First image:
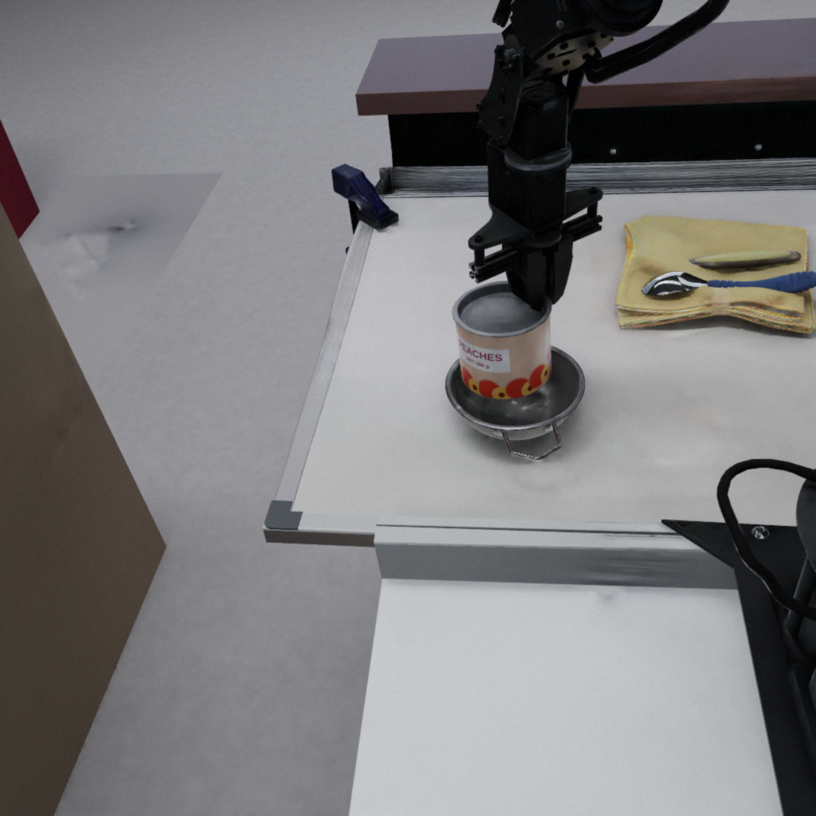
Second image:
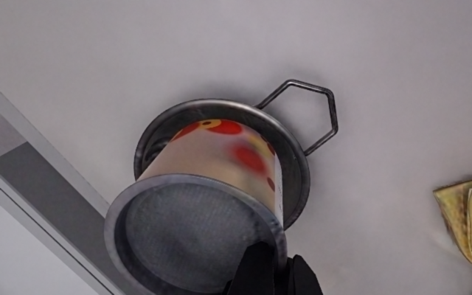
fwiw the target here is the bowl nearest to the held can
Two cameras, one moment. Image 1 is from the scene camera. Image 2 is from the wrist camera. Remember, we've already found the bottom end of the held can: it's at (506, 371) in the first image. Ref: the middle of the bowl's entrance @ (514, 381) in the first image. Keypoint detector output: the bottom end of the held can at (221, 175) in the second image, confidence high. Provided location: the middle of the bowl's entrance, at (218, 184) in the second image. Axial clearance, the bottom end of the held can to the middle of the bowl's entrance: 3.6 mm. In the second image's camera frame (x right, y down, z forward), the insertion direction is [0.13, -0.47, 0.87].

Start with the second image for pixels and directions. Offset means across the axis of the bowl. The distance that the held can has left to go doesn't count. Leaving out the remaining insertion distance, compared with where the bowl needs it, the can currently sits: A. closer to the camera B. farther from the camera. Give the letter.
A
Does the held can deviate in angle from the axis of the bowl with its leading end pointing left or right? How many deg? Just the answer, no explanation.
right, 1°
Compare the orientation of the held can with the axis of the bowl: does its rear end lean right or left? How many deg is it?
left, 1°
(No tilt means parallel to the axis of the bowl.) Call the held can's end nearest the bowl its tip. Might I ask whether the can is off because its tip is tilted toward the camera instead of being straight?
No
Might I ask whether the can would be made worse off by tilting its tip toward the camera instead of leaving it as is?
No
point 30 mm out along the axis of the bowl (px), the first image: (514, 348)
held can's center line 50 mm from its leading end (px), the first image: (502, 313)
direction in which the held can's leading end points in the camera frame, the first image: [0.13, 0.75, 0.65]
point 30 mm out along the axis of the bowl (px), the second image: (207, 221)
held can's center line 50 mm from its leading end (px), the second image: (197, 243)
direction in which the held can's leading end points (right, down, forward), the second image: [0.13, -0.43, 0.89]
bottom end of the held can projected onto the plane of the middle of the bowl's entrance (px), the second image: (222, 171)
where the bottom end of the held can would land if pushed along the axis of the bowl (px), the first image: (506, 375)
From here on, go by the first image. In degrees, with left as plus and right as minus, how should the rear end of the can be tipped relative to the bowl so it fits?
-2°
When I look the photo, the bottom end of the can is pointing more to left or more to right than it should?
right
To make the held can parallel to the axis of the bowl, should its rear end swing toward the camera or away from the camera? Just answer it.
toward
